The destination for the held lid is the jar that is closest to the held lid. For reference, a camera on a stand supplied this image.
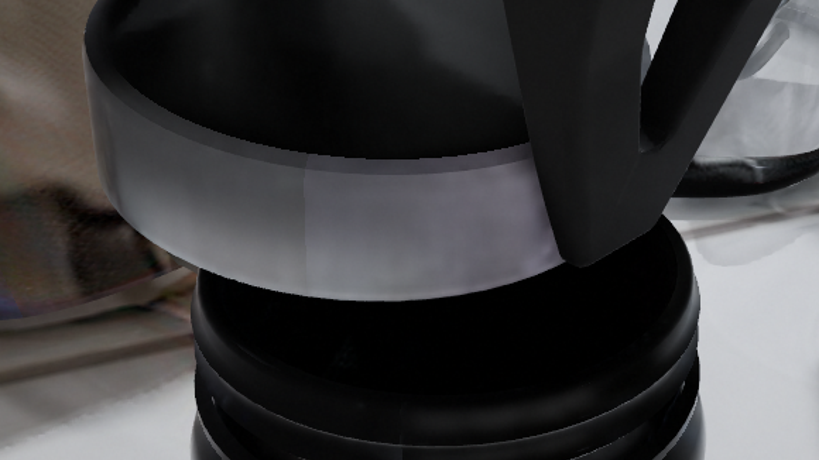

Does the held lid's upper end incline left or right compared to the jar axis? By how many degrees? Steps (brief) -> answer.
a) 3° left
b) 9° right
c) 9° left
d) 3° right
Leading end at (379, 147)
10 mm back along its center line: (379, 75)
If it were straight, that would be at (375, 73)
The difference has a component of 4.2 px right
At about 8.52 px/mm, that's 4.2 / 8.52 = 0.5 mm
Its upper end leans asin(0.5 / 10) = 3° that way, so its leading end points left
=> d
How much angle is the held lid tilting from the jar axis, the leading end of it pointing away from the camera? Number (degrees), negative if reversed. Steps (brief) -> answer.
If it were straight, the held lid would be seen about 62° from end-on
It's seen about 59° from end-on
Its upper end leans 62 - 59 = 3° towards the camera, so its leading end points away from the camera
=> 3
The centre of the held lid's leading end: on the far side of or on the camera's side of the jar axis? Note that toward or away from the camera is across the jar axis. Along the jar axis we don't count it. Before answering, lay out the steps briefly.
Leading end at (379, 147), jar at (452, 257)
Gap along the axis ≈ 6.6 mm
Pushed straight on, it lands at (381, 193)
Its miss has a component of 66.9 px away from the camera
Scale that way ≈ 4.21 px/mm
Offset = 66.9 / 4.21 = 15.9 mm
=> Far side
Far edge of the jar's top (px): (443, 143)
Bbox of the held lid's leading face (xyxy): [95, 29, 639, 303]
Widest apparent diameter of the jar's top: 496 px
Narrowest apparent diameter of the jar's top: 261 px
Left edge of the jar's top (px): (194, 267)
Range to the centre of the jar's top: 17.3 cm
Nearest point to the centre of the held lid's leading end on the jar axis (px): (451, 210)
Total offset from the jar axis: 17.9 mm
